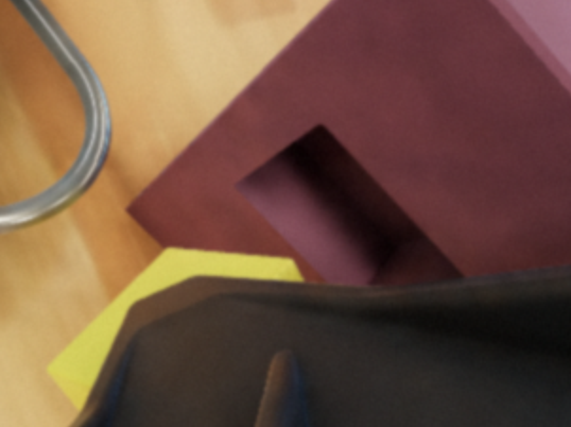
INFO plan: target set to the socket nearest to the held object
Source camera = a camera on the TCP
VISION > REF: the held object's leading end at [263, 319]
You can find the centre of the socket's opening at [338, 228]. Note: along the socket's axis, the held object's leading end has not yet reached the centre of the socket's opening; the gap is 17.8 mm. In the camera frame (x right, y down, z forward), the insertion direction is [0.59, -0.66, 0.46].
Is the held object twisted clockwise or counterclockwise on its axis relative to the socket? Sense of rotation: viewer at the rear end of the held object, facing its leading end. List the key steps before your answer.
Across its leading end, its midline runs from [224, 250] to [299, 380]
Matched to the socket, that would run from [203, 254] to [323, 382]
So it's rolled about 24° clockwise
Answer: Clockwise
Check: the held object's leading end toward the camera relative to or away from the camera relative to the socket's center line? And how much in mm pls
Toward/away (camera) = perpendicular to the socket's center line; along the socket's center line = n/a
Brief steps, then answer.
Leading end at [263, 319], socket at [338, 228]
Gap along the axis ≈ 17.8 mm
Pushed straight in, it lands at [323, 245]
Its miss has a component of 22.9 px away from the camera
Scale that way ≈ 2.93 px/mm
Offset = 22.9 / 2.93 = 7.8 mm
Answer: 7.8 mm away
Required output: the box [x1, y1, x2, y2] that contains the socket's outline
[233, 122, 470, 307]
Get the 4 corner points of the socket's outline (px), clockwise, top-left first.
[233, 185], [320, 122], [470, 282], [352, 307]
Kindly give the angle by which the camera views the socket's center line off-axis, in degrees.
59
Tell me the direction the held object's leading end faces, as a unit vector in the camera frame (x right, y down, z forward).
[0.58, -0.61, 0.54]
